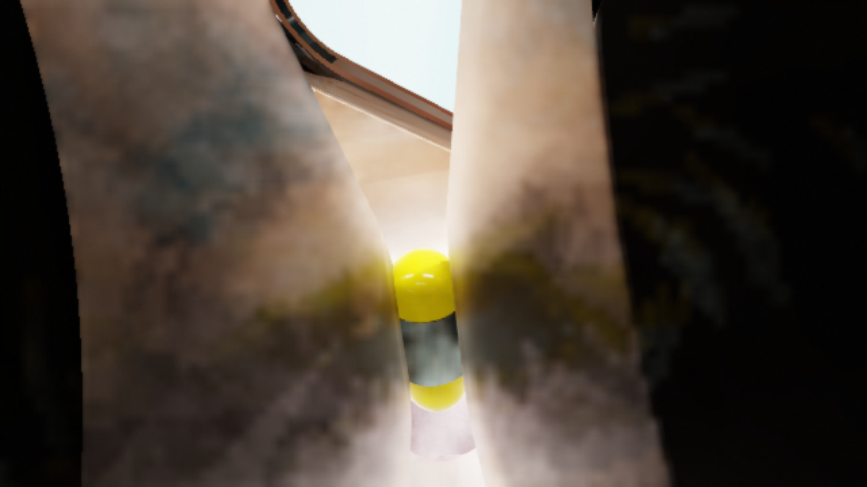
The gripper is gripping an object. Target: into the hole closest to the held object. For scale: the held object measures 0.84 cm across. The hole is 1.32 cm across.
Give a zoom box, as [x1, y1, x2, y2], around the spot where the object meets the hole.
[280, 137, 630, 487]
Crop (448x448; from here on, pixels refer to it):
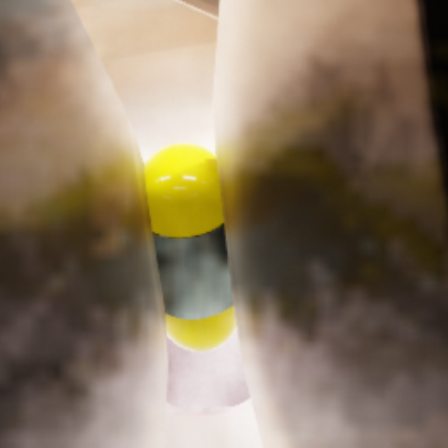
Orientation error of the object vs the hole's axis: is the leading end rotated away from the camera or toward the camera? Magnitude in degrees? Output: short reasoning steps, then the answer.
If it were straight, the object would be seen about 48° from end-on
It's seen about 48° from end-on
Its back end leans 48 - 48 = 0°
=> 0°
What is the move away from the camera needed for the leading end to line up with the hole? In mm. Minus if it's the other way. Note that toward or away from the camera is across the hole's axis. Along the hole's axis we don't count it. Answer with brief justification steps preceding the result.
Leading end at [204, 341], hole at [209, 363]
Gap along the axis ≈ 6.1 mm
Pushed straight in, it lands at [209, 387]
Its miss has a component of 23.5 px toward the camera
Scale that way ≈ 7.04 px/mm
Offset = 23.5 / 7.04 = 3.3 mm
=> 3.3
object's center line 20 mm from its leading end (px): [180, 166]
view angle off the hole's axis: 47°
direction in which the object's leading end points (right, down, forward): [0.11, 0.86, 0.49]
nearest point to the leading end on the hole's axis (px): [203, 318]
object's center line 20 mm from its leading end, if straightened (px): [182, 167]
